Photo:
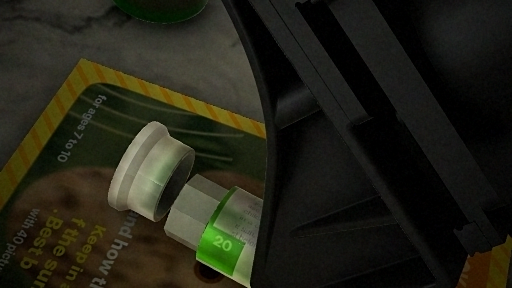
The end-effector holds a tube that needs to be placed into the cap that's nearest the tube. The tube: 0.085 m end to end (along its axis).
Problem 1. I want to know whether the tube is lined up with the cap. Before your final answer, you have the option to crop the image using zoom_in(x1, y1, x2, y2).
zoom_in(110, 118, 280, 288)
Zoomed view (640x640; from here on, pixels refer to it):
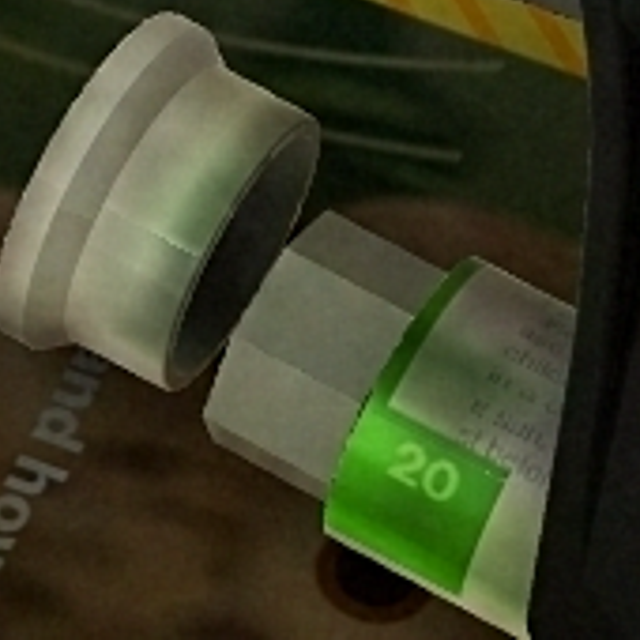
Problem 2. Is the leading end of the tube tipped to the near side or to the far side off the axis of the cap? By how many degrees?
0.9° to the far side
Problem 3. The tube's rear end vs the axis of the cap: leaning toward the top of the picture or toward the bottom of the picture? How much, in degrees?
0.3° up
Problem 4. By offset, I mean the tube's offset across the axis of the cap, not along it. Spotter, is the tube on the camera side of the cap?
Yes
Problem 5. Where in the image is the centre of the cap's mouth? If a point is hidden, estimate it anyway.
[244, 254]
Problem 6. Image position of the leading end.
[269, 325]
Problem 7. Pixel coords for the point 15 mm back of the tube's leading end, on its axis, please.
[411, 400]
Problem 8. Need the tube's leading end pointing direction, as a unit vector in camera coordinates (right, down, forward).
[-0.88, -0.45, 0.18]
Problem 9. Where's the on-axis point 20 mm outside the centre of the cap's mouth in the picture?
[431, 355]
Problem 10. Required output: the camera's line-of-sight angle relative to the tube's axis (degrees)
77.5
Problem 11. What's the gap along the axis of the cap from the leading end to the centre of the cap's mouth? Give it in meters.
0.0060 m
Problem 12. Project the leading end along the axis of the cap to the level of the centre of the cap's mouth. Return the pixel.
[213, 294]
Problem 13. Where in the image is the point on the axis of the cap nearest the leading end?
[299, 284]
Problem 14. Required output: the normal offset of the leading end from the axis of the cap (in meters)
0.0057
